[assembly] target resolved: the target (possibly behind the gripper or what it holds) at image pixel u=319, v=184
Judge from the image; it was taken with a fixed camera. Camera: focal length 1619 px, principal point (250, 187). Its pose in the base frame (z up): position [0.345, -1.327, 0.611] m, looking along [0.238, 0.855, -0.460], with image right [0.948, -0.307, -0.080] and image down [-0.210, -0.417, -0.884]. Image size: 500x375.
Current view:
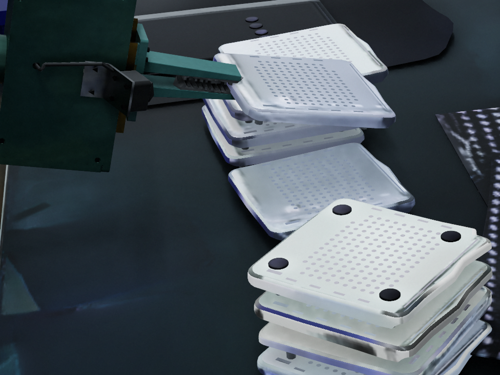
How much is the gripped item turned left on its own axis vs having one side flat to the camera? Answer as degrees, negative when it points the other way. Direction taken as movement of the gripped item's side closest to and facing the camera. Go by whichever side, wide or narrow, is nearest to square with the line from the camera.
-19
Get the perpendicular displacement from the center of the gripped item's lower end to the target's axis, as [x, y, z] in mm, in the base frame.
[9.7, -14.0, 0.0]
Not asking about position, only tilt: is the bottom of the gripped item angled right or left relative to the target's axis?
left
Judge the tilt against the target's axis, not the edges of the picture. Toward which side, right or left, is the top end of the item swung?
right
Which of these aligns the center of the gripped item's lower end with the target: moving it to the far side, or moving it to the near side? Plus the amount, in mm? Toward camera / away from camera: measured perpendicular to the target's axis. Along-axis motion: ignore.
10 mm to the near side
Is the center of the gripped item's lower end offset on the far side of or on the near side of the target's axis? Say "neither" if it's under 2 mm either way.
far side
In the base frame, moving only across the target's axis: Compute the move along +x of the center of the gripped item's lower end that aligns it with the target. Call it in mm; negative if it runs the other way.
10
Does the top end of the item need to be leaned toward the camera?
Yes
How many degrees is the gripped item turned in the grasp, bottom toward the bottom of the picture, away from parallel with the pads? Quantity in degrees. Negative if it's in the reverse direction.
89
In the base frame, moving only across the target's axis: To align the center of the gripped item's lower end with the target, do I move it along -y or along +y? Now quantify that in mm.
14 mm -y
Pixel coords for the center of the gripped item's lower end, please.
(296, 104)
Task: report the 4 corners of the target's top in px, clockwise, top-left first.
(223, 170), (361, 139), (420, 198), (272, 233)
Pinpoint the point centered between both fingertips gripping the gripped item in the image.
(235, 82)
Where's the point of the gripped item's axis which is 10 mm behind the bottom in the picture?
(298, 92)
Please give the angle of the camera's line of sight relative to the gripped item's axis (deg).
69
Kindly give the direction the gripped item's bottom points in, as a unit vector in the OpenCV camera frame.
[-0.16, 0.90, 0.41]
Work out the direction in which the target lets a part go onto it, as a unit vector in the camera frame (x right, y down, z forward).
[0.08, 0.88, 0.46]
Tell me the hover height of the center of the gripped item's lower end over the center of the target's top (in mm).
65
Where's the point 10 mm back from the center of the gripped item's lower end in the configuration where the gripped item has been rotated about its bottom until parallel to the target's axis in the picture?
(295, 92)
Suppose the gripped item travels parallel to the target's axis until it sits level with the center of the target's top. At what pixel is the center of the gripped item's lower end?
(301, 179)
